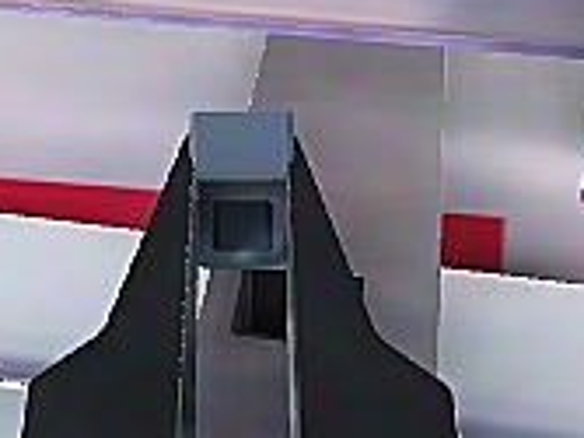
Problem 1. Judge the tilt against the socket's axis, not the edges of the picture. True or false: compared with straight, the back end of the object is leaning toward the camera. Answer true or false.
true
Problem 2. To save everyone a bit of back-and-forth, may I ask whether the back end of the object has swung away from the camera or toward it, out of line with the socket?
Toward
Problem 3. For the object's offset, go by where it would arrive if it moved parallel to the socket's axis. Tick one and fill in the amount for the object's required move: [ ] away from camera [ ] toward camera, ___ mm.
Away from camera, 1 mm
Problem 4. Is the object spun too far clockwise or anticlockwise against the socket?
anticlockwise
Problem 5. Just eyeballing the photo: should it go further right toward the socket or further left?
It should go further right.
